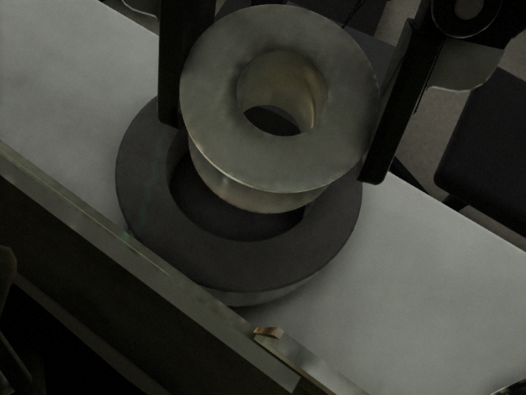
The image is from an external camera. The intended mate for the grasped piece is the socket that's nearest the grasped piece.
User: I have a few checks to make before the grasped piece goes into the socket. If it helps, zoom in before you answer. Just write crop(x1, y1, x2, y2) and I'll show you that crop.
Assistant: crop(70, 0, 380, 310)
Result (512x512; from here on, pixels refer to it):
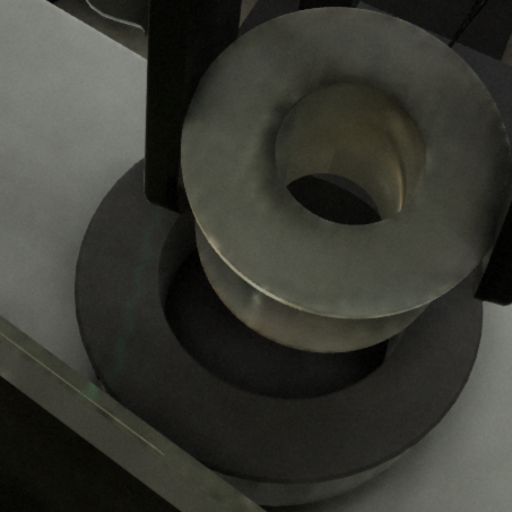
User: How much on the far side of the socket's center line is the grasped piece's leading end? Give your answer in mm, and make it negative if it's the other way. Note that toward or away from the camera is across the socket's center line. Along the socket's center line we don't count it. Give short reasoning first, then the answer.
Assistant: Bottom at (325, 226), socket at (288, 276)
Gap along the axis ≈ 7.6 mm
Pushed straight in, it lands at (319, 246)
Its miss has a component of 36.9 px further from the camera
Scale that way ≈ 4.16 px/mm
Offset = 36.9 / 4.16 = 8.9 mm
Answer: 8.9
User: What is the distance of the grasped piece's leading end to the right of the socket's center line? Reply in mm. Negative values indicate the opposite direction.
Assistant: 4.7
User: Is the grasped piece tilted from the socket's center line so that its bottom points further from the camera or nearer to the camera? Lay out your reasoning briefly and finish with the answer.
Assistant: Bottom at (325, 226)
30 mm back along its center line: (350, 156)
If it were straight, that would be at (356, 122)
The difference has a component of 31.6 px nearer to the camera
At about 4.97 px/mm, that's 31.6 / 4.97 = 6.4 mm
Its top leans asin(6.4 / 30) = 12° that way, so its bottom points further from the camera
Answer: further
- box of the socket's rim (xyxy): [158, 173, 412, 398]
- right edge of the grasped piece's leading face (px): (447, 260)
